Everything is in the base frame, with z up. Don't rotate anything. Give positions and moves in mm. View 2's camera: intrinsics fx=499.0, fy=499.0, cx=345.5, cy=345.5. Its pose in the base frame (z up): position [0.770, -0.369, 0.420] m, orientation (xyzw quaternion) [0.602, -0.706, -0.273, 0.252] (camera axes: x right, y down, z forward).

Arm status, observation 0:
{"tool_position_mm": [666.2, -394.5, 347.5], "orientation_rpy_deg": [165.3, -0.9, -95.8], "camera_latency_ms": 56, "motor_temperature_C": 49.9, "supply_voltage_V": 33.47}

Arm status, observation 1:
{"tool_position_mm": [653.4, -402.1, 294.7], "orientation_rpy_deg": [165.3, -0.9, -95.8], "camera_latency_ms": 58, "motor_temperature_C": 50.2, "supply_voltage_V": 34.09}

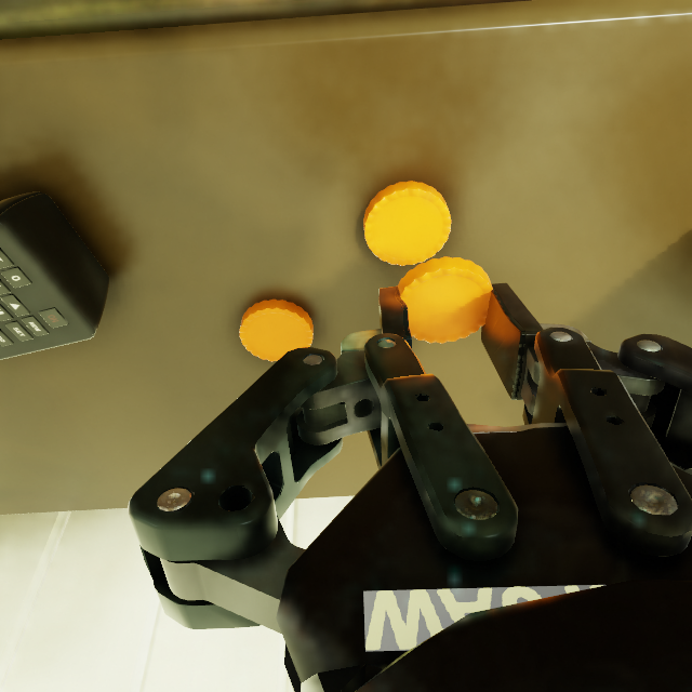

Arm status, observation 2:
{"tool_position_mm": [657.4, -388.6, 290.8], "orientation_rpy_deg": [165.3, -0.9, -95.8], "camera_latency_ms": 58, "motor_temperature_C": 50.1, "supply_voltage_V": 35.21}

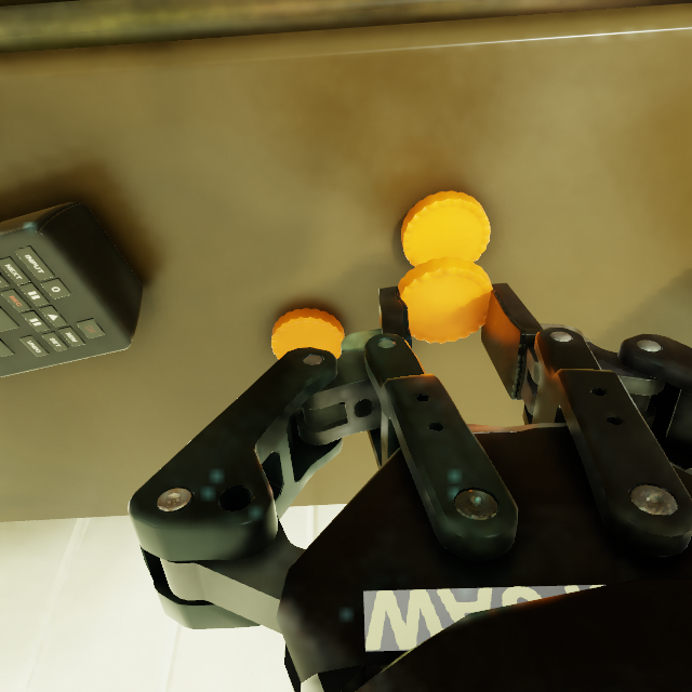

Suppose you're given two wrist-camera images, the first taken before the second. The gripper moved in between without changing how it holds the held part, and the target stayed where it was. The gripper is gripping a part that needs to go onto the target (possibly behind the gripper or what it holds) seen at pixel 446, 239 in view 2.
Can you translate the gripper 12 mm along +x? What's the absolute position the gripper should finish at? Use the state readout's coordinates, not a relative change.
[669.4, -388.6, 290.8]

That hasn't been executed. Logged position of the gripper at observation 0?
[666.2, -394.5, 347.5]

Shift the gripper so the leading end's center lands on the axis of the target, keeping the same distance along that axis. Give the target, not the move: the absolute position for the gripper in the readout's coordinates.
[661.0, -394.7, 290.8]

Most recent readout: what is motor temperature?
50.1 C
